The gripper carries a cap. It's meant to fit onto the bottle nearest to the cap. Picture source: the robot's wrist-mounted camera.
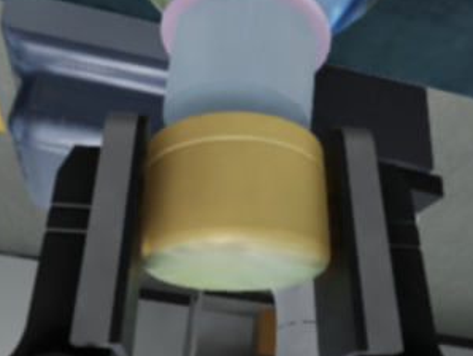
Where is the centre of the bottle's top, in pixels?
(236, 125)

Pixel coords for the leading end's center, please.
(234, 156)

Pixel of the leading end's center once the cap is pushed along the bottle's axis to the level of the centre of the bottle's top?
(237, 135)

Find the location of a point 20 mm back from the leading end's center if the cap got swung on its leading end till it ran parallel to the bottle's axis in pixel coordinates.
(222, 262)

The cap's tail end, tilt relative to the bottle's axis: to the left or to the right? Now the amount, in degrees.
right, 6°

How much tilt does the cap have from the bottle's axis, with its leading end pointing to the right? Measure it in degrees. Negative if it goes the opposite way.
-6

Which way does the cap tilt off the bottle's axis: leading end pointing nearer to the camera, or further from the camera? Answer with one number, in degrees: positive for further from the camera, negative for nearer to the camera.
-1

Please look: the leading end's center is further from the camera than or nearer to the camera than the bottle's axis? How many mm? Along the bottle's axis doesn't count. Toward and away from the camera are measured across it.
further, 3 mm

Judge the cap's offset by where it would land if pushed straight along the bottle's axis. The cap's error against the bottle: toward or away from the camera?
Away
